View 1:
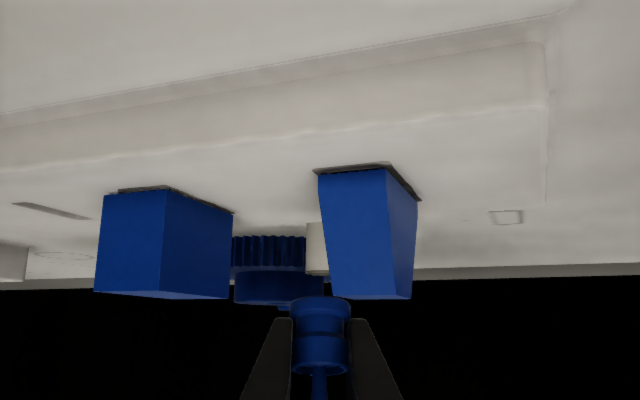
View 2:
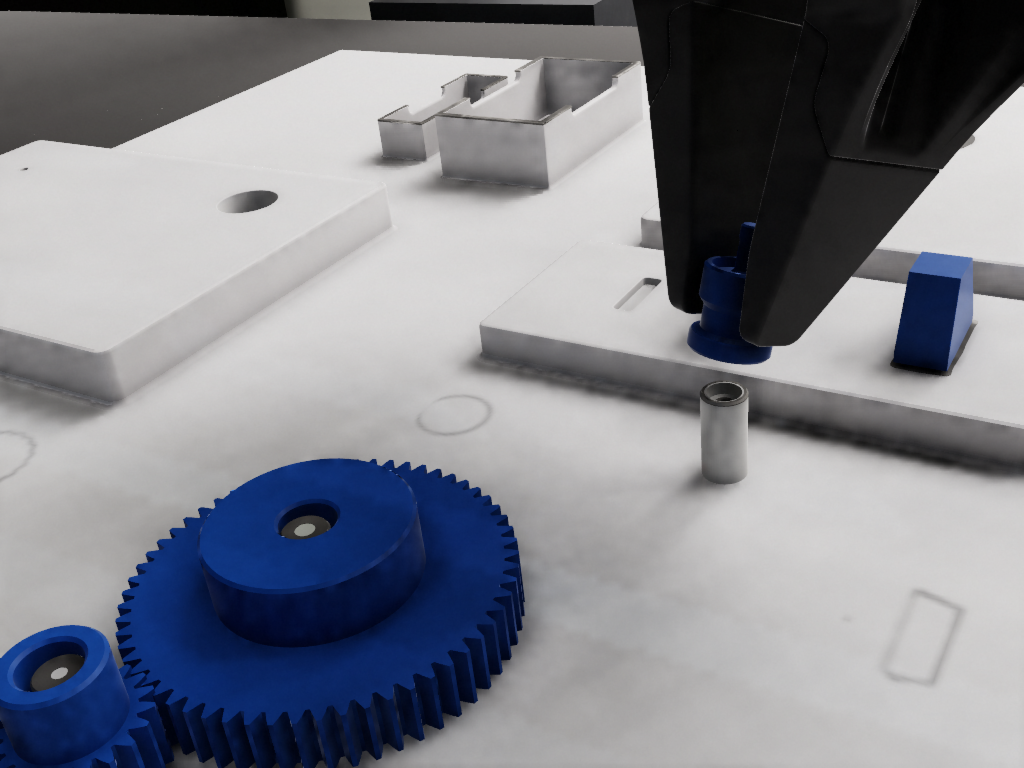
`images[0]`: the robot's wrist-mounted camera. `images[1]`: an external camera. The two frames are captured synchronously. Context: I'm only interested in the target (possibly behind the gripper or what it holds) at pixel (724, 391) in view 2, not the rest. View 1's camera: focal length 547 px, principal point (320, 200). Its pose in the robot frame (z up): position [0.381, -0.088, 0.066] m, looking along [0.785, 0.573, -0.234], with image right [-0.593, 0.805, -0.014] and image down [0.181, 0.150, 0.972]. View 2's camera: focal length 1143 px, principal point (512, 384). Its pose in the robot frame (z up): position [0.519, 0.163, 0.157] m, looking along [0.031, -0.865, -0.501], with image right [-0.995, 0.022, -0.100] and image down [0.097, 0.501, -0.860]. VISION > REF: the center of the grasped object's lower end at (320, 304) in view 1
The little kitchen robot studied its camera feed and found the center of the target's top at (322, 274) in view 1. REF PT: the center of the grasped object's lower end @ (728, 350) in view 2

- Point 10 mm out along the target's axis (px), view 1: (321, 316)
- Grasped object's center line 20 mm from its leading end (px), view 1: (319, 393)
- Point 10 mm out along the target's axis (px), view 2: (723, 341)
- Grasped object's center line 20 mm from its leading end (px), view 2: (750, 237)
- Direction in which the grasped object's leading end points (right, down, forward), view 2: [-0.12, 0.93, 0.36]
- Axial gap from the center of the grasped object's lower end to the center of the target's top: 7.4 mm
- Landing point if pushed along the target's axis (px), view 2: (728, 387)
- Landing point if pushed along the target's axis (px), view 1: (320, 273)
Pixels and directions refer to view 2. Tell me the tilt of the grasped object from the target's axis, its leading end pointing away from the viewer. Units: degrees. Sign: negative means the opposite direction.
-11.2
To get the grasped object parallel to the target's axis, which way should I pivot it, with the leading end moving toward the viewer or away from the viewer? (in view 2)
Away
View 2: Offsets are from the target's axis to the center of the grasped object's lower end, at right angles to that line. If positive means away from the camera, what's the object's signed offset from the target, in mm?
+1.5 mm
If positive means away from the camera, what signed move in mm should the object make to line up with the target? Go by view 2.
-1.5 mm
